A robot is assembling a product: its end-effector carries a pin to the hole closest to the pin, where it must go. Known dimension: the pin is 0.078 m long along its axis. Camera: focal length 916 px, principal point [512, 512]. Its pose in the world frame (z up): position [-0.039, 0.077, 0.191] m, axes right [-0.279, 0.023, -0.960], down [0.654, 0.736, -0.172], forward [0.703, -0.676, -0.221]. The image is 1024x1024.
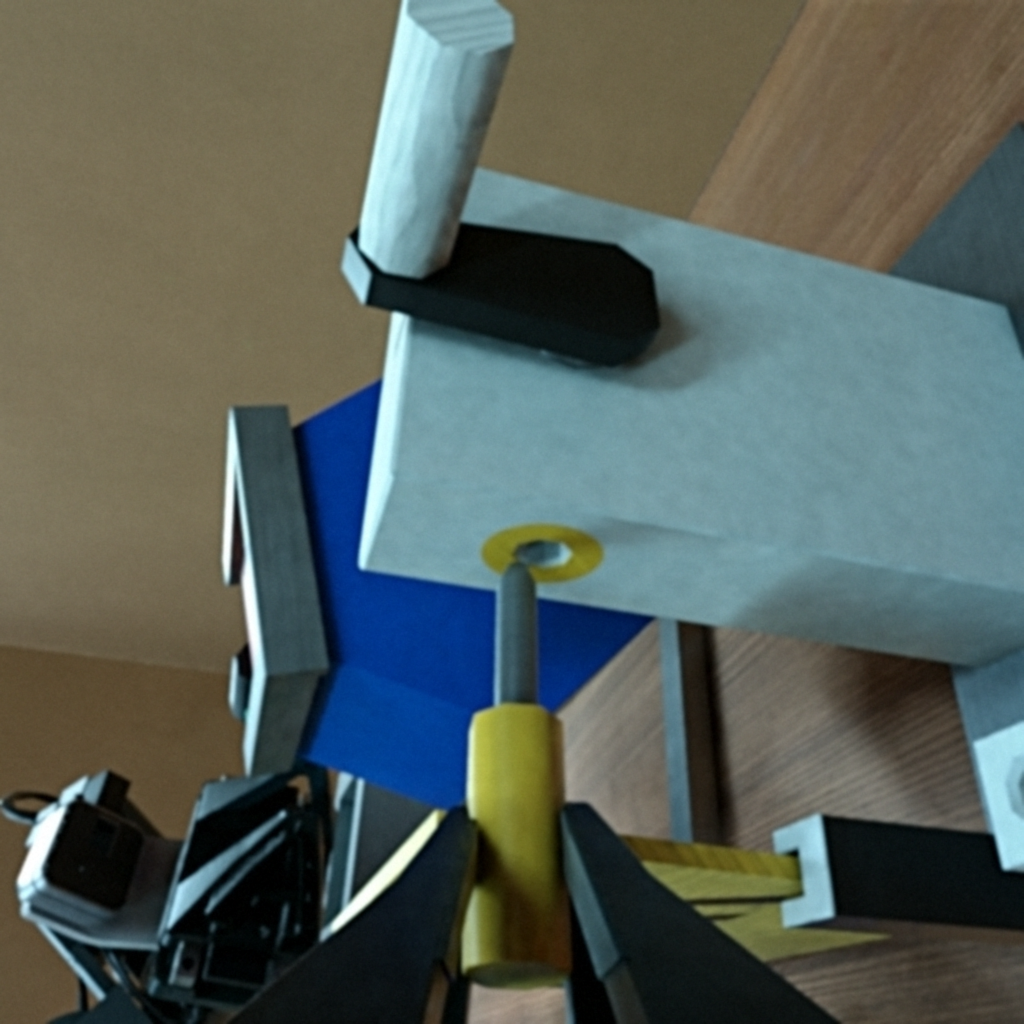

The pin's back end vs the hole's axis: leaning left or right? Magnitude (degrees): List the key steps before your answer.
Leading end at [517, 566]
50 mm back along its center line: [516, 798]
If it were straight, that would be at [509, 813]
The difference has a component of 7.0 px right
At about 5.73 px/mm, that's 7.0 / 5.73 = 1.2 mm
Its back end leans asin(1.2 / 50) = 1° that way, so its leading end points left
=> right, 1°
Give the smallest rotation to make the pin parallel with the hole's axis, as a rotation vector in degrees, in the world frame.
[-1, 0, -9]
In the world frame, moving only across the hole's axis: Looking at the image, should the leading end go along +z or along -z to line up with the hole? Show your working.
Move right ≈ 5.1 mm, along [-0.28, 0.05, -0.96]
Move farther from the camera ≈ 1.7 mm, along [0.94, -0.18, -0.28]
z: 5.1 × -0.96 + 1.7 × -0.28 = -5.4 mm
=> -z
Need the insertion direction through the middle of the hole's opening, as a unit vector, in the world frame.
[-0.19, -0.98, 0.00]
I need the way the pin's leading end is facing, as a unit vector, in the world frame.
[-0.03, -1.00, -0.02]
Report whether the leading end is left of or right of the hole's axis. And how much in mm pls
left, 5.1 mm
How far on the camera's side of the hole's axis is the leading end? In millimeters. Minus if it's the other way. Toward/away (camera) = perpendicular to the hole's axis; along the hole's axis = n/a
1.7
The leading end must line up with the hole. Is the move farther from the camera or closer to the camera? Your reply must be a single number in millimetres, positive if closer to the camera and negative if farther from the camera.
-1.7
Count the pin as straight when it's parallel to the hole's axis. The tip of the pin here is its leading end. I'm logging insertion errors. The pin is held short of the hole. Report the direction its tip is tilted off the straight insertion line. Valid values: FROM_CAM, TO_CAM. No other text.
FROM_CAM
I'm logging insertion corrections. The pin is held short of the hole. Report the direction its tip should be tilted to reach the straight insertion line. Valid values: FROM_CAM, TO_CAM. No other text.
TO_CAM
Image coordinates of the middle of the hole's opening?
[542, 555]
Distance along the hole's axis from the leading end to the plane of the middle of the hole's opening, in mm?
3.8 mm
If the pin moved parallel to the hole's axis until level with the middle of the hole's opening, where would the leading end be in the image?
[517, 550]
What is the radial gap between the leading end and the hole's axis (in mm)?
5.4 mm
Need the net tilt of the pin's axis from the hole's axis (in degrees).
9°
